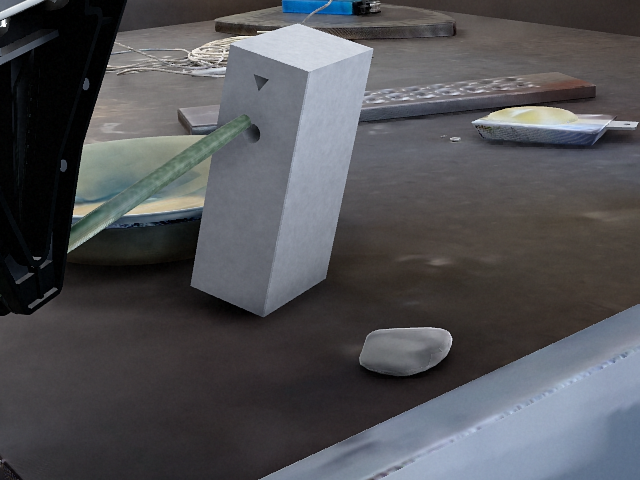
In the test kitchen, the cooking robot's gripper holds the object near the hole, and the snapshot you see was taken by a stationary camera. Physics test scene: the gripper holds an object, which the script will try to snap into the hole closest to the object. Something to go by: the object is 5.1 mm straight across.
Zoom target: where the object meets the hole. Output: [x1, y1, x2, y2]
[200, 60, 300, 160]
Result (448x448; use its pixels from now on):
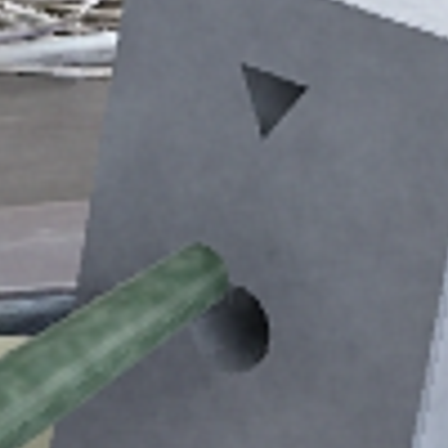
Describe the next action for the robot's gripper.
Swing the object's tail end 7.8° toward the top of the picture and 3.8° to the near side, pivoting on its leading end. Shift the object 4.0 mm toward the bottom of the picture and 2.4 mm to the far side. Then guide it straight in.
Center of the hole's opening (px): (230, 328)
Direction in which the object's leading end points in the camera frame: [0.48, -0.41, 0.78]
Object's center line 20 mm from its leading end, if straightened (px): (34, 335)
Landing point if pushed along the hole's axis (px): (236, 257)
